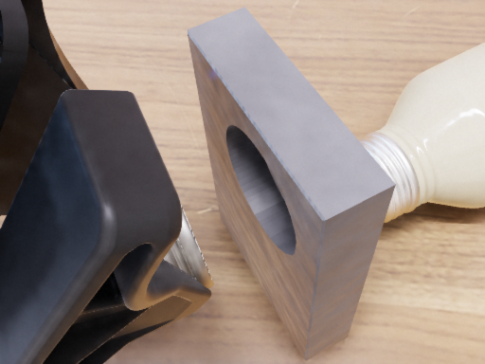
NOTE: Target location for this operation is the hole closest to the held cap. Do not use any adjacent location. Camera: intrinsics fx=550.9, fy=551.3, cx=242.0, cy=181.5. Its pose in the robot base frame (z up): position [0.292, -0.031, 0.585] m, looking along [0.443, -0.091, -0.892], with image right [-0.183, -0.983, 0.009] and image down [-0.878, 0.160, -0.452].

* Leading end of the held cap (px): (190,227)
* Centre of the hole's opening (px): (259,190)
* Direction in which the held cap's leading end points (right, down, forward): [0.92, -0.38, 0.11]
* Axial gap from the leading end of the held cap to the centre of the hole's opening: 23.3 mm
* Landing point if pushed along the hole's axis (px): (254,195)
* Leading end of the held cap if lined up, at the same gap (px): (191,223)
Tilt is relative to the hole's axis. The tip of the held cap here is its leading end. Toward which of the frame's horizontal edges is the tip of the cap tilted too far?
Toward the bottom edge
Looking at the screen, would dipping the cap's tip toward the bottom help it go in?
No
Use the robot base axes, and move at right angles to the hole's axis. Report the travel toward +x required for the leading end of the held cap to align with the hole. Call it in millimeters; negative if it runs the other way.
-2.2
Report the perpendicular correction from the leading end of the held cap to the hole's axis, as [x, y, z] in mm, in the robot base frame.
[-2.2, -0.7, 7.8]
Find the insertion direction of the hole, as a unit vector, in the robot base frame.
[0.30, -0.95, 0.00]
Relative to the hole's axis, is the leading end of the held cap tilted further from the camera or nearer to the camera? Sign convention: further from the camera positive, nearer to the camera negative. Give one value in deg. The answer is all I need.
-6.2
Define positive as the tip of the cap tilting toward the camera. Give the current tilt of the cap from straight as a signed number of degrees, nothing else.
6.2
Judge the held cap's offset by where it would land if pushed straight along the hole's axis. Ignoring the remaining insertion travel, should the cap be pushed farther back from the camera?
No.
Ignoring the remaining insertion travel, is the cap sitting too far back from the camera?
Yes.
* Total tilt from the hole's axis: 6.8°
